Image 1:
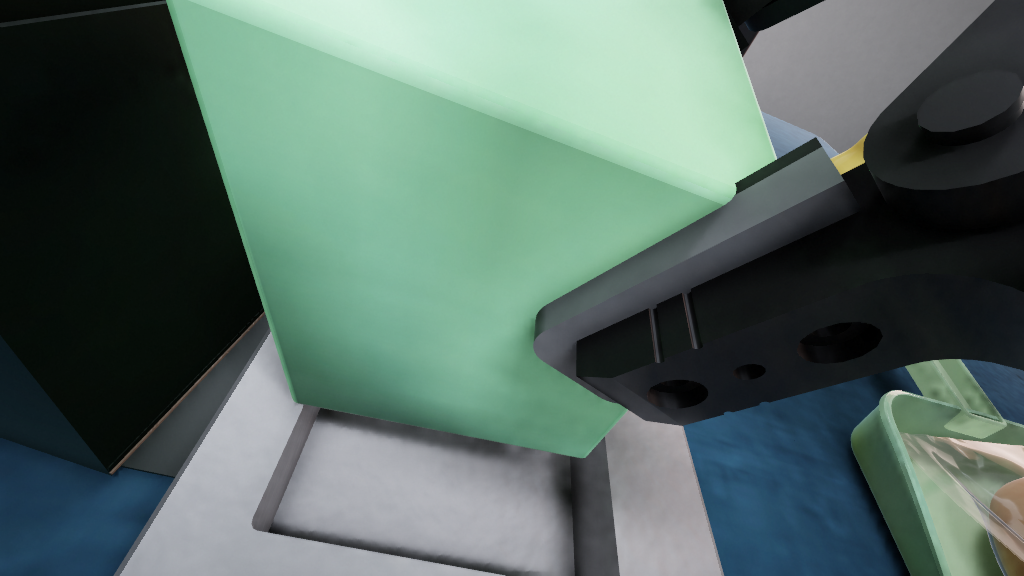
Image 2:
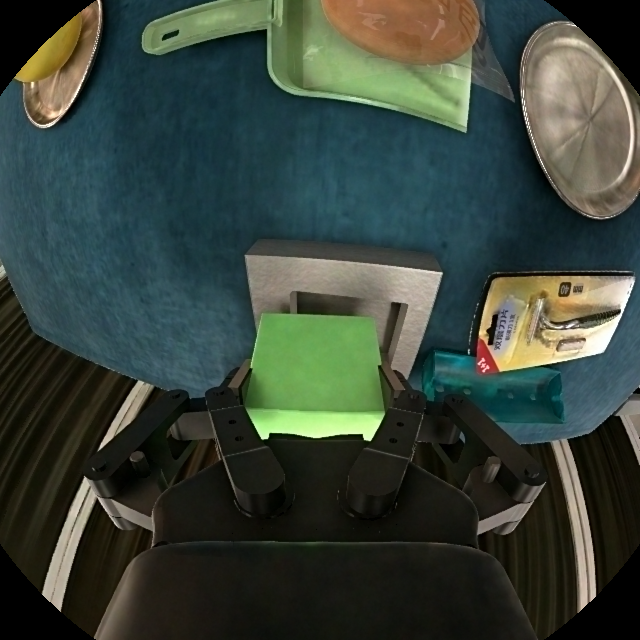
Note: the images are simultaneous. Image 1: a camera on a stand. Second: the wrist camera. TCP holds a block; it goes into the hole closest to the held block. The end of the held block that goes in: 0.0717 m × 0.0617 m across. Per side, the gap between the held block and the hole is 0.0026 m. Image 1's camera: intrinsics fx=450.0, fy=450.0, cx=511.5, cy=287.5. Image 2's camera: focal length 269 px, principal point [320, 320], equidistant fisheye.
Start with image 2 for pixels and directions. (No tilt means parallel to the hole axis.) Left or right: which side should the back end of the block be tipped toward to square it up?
Left

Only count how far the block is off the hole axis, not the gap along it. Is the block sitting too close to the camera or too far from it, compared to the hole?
Too far

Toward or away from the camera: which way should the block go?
Toward the camera

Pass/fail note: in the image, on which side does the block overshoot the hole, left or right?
Left

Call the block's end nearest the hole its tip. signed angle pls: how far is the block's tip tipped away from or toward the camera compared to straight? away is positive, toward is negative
-5°

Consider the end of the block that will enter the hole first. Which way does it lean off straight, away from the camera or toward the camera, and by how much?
Toward the camera, 5°
